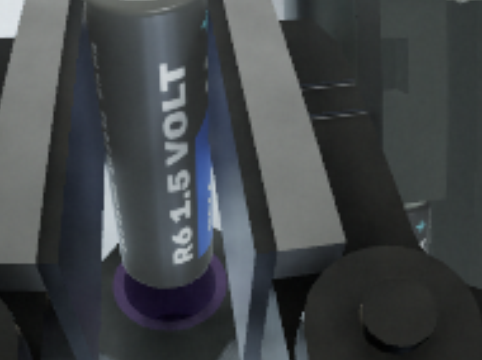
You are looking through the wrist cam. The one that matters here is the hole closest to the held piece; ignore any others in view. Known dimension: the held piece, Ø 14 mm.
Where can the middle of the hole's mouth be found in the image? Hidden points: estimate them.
(169, 282)
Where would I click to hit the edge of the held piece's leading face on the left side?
(121, 256)
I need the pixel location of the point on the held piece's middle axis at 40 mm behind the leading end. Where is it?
(148, 40)
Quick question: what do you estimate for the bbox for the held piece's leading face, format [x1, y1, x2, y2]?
[121, 219, 212, 290]
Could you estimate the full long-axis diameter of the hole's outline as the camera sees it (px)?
93 px
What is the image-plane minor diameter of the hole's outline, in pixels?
74 px
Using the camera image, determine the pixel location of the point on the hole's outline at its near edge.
(173, 321)
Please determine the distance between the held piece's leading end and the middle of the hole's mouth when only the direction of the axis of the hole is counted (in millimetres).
7.2 mm
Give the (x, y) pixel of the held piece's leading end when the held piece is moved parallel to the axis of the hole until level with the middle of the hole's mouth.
(169, 279)
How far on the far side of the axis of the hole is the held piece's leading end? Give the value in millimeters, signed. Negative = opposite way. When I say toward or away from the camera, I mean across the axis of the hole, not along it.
0.6
